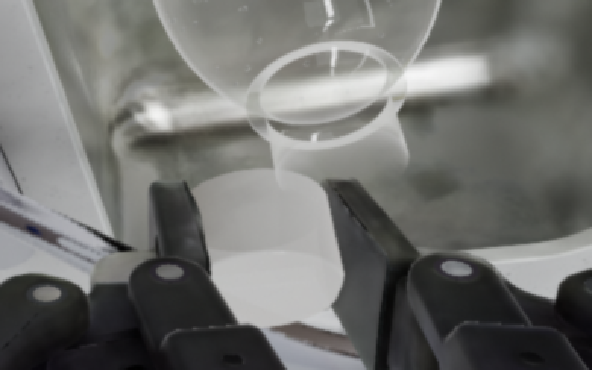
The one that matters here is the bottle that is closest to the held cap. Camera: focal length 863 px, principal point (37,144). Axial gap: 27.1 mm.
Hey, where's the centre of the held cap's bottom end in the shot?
(250,213)
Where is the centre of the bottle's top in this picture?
(325,103)
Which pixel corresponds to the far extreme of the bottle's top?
(332,149)
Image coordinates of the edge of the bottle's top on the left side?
(247,118)
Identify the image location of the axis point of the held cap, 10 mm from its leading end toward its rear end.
(257,257)
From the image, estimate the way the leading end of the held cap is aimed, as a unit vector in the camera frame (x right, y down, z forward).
[0.03, -0.79, 0.61]
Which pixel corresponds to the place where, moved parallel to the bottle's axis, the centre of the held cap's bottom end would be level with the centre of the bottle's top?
(234,109)
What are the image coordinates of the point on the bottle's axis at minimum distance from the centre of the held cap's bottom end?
(351,207)
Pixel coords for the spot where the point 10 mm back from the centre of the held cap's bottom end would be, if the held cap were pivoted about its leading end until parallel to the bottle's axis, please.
(257,256)
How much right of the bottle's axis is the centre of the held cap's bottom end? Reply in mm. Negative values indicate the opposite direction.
-19
